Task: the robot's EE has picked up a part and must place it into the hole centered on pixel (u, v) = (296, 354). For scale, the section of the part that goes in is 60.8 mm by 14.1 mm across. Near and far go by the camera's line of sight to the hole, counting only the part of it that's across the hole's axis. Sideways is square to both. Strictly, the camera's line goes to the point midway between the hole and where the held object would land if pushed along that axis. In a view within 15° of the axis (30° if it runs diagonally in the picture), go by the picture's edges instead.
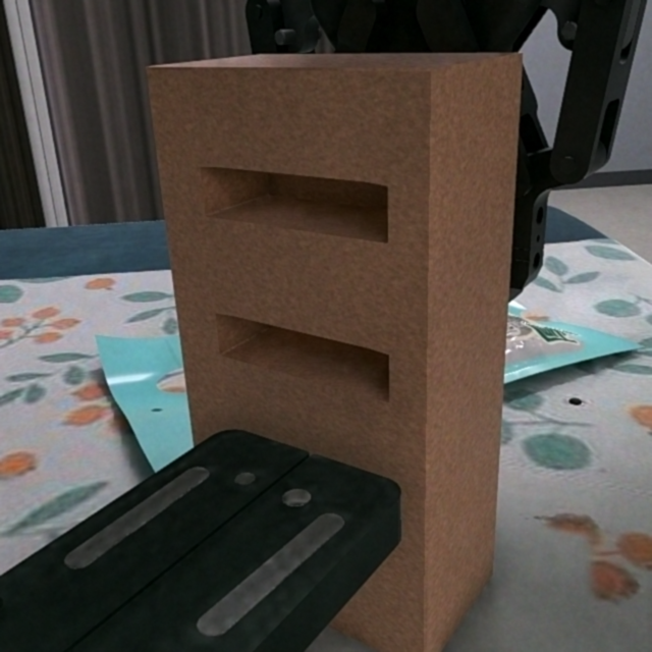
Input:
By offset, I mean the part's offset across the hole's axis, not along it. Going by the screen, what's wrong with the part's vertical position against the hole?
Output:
It's low
